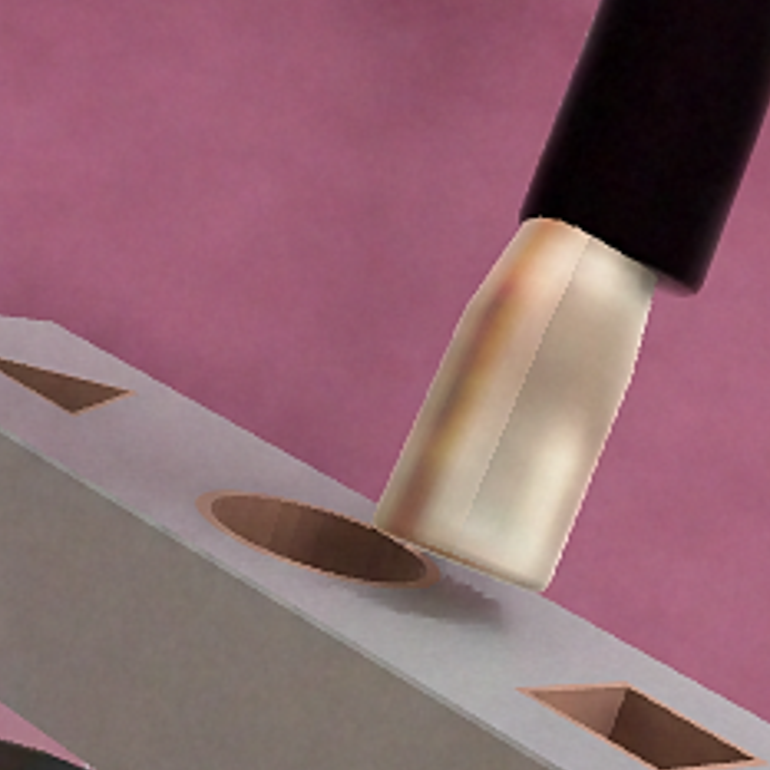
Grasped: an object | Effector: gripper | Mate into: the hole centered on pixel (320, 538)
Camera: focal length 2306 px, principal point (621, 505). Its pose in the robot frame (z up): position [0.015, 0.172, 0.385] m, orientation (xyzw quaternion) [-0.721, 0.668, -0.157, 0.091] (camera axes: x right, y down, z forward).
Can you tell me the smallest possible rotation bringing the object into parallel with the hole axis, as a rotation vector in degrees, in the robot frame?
[-4, -13, 1]
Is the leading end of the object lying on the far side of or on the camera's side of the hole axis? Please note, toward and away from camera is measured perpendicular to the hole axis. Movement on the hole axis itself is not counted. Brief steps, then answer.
Leading end at (455, 564), hole at (320, 538)
Gap along the axis ≈ 4.9 mm
Pushed straight in, it lands at (443, 600)
Its miss has a component of 20.0 px towards the camera
Scale that way ≈ 2.06 px/mm
Offset = 20.0 / 2.06 = 9.7 mm
Final answer: Camera's side
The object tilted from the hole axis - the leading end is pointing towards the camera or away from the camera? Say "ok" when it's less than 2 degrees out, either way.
Towards
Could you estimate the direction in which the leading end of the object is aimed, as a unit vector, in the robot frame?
[-0.91, 0.27, -0.31]
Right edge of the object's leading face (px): (543, 598)
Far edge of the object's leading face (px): (452, 563)
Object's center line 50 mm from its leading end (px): (601, 187)
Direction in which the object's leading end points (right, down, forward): [-0.36, 0.93, -0.05]
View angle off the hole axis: 75 degrees
